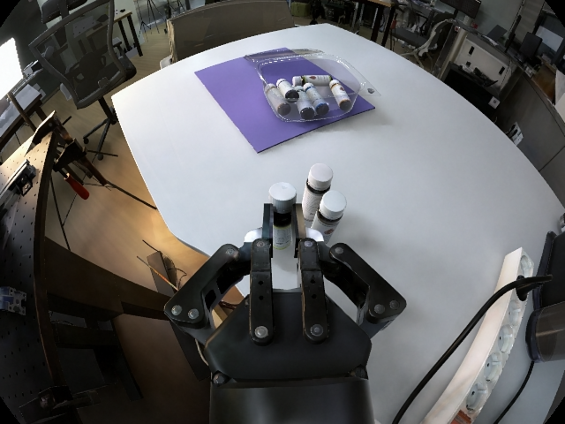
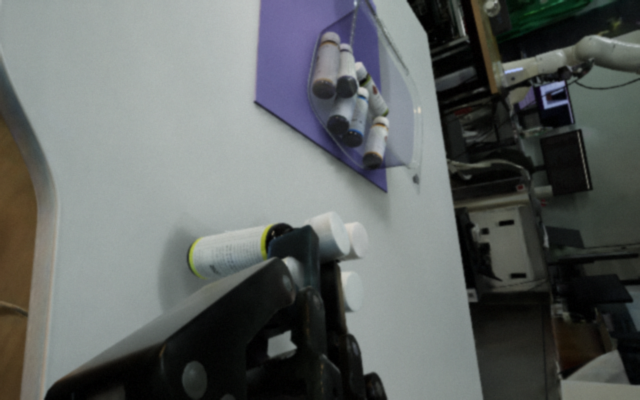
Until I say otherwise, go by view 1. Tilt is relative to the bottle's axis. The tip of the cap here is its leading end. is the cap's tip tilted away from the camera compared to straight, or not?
no
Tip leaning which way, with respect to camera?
Toward the camera.
